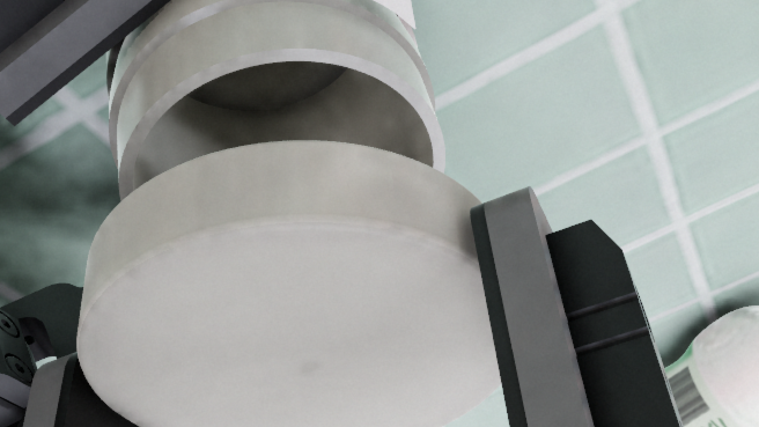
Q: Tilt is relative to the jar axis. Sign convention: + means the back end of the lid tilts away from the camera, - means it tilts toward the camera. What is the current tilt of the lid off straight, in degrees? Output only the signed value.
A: +2

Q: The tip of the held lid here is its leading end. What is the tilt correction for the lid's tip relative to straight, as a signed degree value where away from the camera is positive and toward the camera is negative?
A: +2°

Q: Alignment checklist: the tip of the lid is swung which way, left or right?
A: right

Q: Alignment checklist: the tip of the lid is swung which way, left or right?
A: right

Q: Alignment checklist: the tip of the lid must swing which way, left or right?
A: left
